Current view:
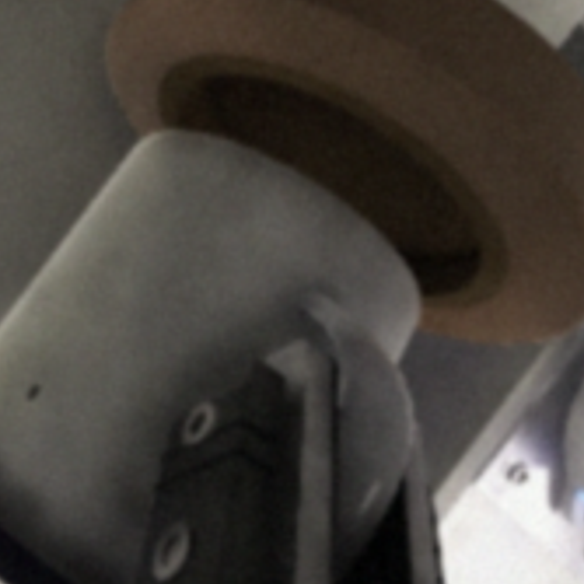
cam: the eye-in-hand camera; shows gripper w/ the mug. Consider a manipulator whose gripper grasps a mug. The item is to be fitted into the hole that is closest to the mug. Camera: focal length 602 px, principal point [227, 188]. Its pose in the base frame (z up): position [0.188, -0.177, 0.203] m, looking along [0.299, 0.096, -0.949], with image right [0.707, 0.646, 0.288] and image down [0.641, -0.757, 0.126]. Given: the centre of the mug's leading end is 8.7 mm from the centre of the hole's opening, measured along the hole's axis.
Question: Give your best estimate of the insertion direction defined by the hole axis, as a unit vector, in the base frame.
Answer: [0.00, 0.96, -0.27]
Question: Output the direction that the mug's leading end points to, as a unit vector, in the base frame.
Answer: [-0.04, 0.97, -0.25]
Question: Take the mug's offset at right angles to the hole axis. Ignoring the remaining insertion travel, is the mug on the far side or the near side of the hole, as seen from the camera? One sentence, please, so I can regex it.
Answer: It is on the far side.
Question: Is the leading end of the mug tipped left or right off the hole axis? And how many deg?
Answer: left, 1°
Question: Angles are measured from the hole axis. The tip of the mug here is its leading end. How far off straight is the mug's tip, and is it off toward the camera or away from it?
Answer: 2°, toward the camera
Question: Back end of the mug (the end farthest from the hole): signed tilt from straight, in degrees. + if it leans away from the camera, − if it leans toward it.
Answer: 2°
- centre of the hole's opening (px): [313, 197]
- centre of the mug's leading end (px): [276, 224]
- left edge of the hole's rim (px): [175, 109]
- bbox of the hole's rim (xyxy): [175, 74, 481, 295]
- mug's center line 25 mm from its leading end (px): [225, 308]
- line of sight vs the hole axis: 66°
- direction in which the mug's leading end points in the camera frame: [0.53, -0.79, 0.32]
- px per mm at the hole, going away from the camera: 1.7
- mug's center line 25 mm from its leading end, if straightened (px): [223, 306]
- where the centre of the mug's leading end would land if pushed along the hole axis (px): [294, 198]
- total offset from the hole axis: 8.0 mm
